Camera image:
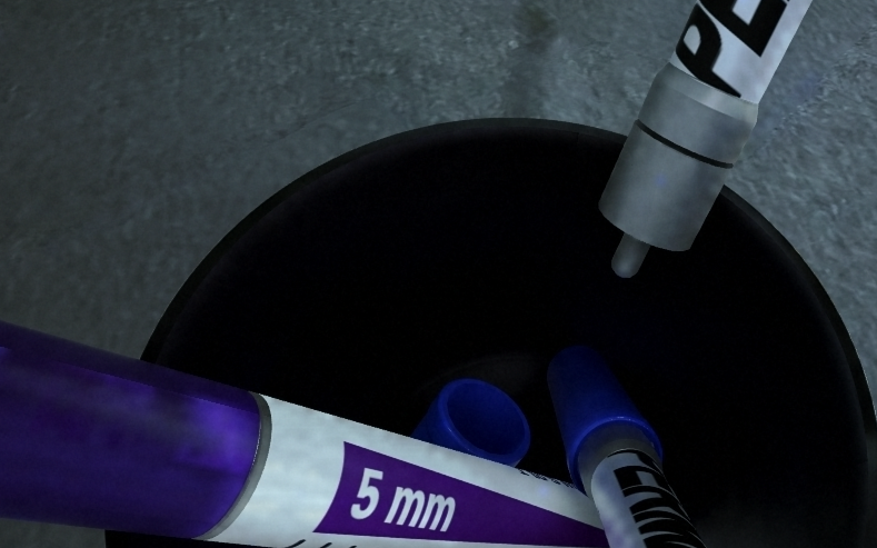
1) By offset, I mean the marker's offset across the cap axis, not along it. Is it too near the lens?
Yes

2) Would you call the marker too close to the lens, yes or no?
Yes

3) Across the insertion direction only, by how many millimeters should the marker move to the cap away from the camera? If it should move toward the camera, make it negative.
+5.0 mm

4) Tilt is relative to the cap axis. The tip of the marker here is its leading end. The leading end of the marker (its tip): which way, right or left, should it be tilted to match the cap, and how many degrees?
Left, 13°
